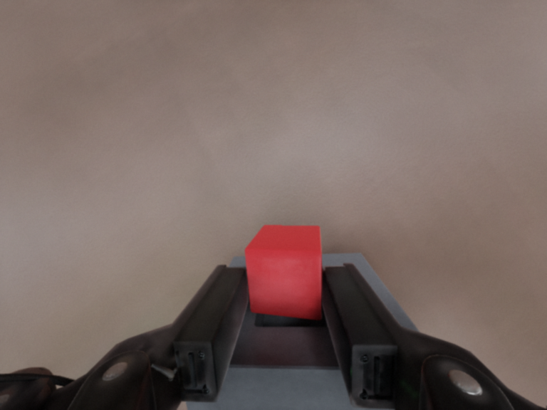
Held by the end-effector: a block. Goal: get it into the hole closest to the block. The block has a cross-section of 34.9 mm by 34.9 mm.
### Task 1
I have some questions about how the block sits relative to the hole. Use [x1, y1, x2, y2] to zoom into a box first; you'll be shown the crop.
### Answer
[220, 200, 380, 360]
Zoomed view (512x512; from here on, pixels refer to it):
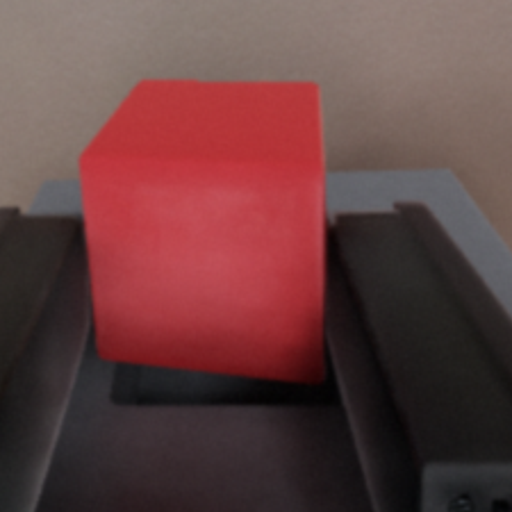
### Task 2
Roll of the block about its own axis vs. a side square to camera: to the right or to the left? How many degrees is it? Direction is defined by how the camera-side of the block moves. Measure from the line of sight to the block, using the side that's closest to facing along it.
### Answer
9° left
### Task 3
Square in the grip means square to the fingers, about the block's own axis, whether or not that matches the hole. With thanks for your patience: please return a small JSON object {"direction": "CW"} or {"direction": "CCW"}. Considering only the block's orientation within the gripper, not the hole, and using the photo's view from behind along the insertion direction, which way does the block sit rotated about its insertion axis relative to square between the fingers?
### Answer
{"direction": "CW"}
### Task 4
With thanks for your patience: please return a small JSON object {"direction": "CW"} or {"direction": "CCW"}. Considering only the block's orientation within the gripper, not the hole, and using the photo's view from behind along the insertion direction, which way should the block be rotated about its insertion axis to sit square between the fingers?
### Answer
{"direction": "CCW"}
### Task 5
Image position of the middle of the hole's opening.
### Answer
[233, 311]
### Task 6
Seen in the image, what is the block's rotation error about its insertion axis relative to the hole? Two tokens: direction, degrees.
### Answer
clockwise 8
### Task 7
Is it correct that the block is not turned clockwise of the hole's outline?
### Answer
No
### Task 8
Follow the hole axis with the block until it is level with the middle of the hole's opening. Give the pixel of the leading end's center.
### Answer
[221, 302]
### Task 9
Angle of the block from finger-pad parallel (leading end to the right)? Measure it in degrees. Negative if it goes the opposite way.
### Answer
0
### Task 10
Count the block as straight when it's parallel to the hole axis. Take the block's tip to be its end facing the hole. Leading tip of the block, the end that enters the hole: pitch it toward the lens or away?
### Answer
Away
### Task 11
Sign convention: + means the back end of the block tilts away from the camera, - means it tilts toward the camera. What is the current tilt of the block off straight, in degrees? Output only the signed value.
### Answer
+2
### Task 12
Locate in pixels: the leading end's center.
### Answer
[221, 299]
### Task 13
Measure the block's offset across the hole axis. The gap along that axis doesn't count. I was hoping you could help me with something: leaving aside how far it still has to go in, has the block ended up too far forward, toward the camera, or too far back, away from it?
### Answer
back
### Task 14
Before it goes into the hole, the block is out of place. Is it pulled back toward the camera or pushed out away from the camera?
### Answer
Pushed out
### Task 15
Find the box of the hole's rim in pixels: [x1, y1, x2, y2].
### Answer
[108, 242, 370, 406]
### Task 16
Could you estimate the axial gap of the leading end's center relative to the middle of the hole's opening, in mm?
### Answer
1
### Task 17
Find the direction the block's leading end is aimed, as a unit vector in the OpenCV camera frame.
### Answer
[0.06, 0.98, 0.21]
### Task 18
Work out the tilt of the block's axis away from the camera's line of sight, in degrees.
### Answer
53
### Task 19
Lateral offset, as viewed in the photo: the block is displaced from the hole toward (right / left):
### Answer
Left
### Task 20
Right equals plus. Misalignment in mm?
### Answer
-2 mm
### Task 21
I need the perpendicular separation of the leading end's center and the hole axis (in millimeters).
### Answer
3
